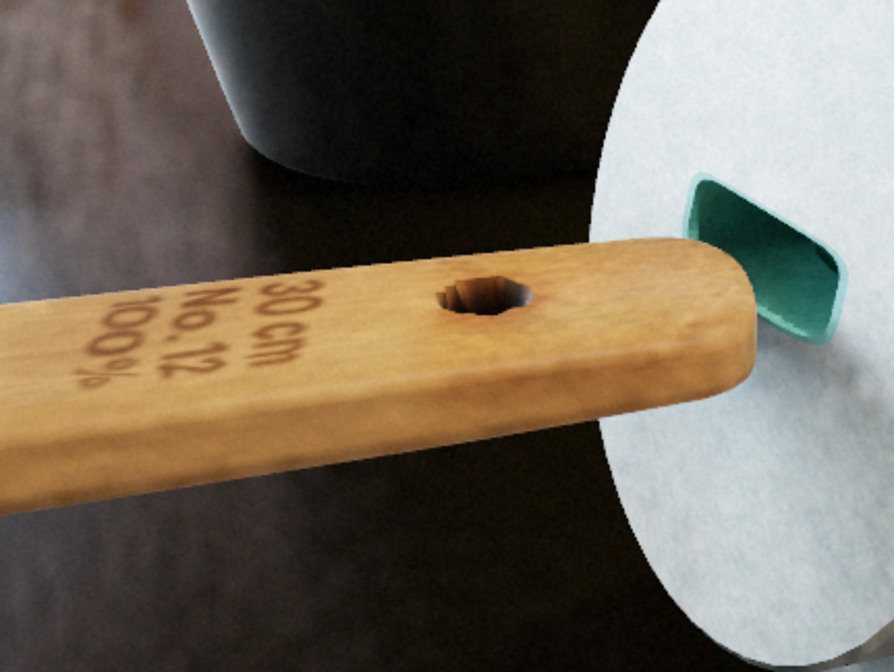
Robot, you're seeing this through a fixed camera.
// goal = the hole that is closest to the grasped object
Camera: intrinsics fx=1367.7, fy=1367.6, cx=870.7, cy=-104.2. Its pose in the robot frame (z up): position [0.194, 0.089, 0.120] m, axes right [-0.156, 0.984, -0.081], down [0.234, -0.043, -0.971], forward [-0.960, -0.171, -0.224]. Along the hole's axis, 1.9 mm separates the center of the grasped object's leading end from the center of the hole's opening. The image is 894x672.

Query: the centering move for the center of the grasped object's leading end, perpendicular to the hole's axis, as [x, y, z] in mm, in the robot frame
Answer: [-2.4, -0.7, 3.1]
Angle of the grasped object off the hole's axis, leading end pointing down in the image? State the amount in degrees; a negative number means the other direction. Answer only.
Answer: -6
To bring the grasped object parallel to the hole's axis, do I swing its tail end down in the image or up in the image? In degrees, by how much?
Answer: up, 6°
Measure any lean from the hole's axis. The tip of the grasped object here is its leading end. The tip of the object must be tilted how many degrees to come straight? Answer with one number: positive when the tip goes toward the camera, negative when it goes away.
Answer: -18°
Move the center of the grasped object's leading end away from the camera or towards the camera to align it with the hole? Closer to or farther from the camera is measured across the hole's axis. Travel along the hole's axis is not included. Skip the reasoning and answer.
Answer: away
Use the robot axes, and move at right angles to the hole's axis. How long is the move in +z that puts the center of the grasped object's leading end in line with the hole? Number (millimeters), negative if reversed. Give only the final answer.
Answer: 3.1
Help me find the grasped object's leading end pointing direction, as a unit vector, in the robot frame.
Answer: [-0.49, 0.86, -0.15]
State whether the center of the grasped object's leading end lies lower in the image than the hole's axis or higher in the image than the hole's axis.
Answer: lower
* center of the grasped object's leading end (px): (741, 306)
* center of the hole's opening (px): (755, 257)
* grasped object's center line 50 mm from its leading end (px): (34, 391)
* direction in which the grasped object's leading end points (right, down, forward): [0.93, -0.01, 0.36]
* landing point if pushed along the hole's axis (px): (761, 305)
